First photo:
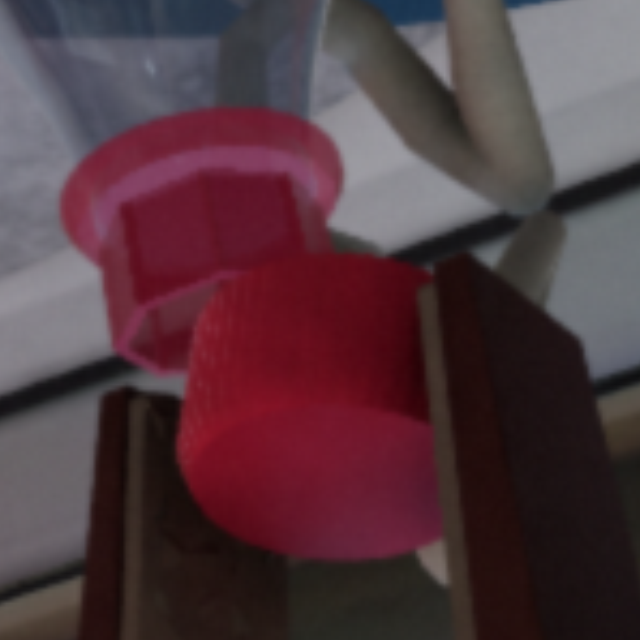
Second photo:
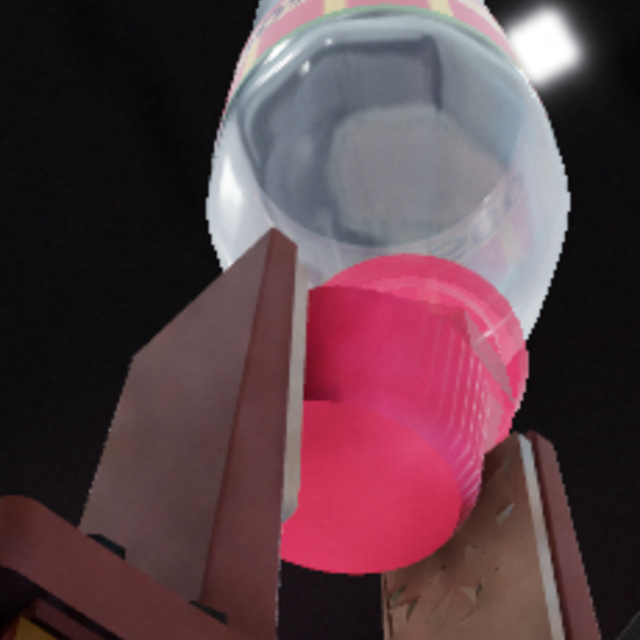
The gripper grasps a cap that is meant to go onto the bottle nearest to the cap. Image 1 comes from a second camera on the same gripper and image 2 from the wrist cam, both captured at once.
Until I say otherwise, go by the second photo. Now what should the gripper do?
Swing the cap's rear end 11° right and 17° to the near side, pivoting on its leading end. Shift the cap 6 mm right and 10 mm to the far side. Then guide it straight on.
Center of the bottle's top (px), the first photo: [231, 326]
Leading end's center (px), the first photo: [343, 350]
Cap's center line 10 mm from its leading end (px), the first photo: [339, 434]
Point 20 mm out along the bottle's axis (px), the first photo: [268, 505]
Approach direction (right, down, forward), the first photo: [-0.25, -0.83, 0.49]
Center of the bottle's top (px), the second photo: [412, 428]
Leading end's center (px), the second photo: [354, 388]
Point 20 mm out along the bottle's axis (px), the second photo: [422, 514]
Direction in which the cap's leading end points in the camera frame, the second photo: [0.12, -0.49, 0.86]
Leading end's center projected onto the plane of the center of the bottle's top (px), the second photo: [354, 359]
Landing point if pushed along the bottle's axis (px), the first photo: [327, 285]
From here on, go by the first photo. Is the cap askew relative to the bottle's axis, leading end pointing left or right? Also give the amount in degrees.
14° right
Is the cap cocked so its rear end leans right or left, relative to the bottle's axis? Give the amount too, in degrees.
14° left
